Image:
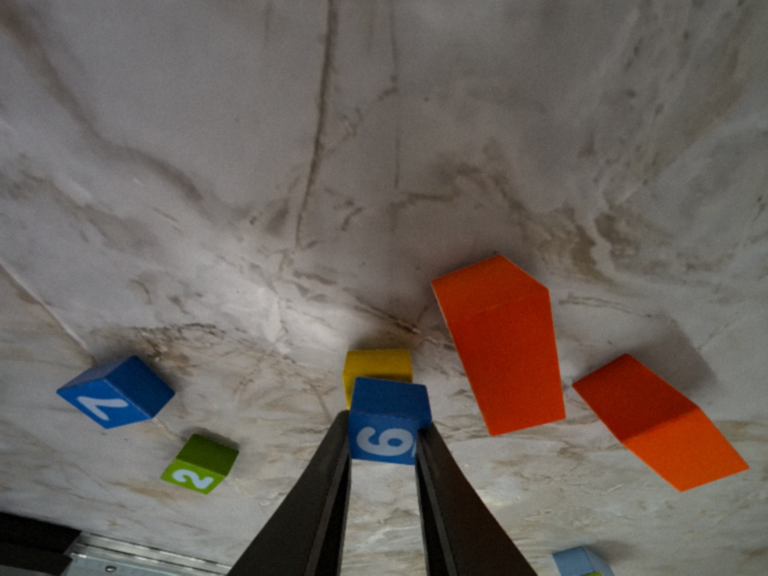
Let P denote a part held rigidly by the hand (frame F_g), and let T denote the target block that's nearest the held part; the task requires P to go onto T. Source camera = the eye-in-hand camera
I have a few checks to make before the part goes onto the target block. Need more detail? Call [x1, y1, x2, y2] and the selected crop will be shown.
[310, 340, 480, 510]
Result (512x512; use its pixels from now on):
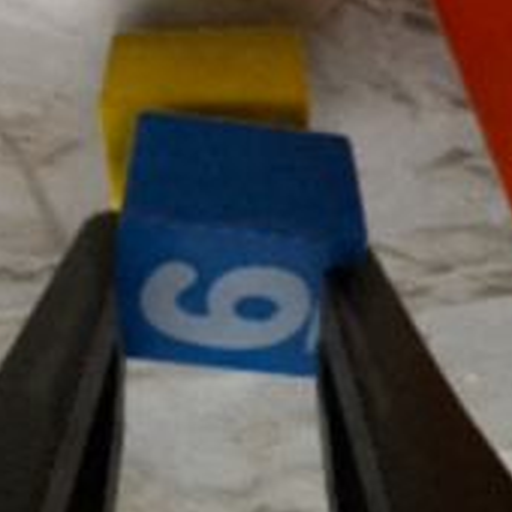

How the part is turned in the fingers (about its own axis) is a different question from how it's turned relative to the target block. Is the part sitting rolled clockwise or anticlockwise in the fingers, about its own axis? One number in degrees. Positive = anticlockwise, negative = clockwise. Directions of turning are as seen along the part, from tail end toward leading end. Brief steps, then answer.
Across its leading end, its midline runs from (126, 179) to (329, 203)
Square in the fingers, that would run from (126, 190) to (331, 192)
So it's rolled about 9° clockwise
So: -9

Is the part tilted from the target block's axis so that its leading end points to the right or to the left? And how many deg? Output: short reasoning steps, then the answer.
Leading end at (228, 191)
10 mm back along its center line: (227, 262)
If it were straight, that would be at (228, 263)
The difference has a component of 1.1 px to the left
At about 8.1 px/mm, that's 1.1 / 8.1 = 0.1 mm
Its tail end leans asin(0.1 / 10) = 1° that way, so its leading end points to the right
So: right, 1 degree

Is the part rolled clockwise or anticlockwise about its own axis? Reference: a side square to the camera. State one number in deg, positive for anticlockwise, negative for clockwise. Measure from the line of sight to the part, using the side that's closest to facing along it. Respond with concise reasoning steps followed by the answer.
Across its leading end, its midline runs from (126, 179) to (329, 203)
Square to the camera, that would run from (126, 189) to (331, 193)
So it's rolled about 8° clockwise
So: -8

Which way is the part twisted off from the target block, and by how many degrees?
Clockwise, 11°

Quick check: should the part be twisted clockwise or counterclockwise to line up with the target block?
counterclockwise

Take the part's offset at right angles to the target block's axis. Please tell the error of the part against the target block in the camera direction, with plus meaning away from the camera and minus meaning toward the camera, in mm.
-1.6 mm

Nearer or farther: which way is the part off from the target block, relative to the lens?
Nearer
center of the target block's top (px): (206, 177)
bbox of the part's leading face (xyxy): [117, 103, 352, 268]
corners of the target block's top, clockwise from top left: (94, 107), (310, 102), (306, 239), (116, 242)
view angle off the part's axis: 52 degrees
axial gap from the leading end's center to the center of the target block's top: 3.4 mm
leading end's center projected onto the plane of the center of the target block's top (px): (228, 169)
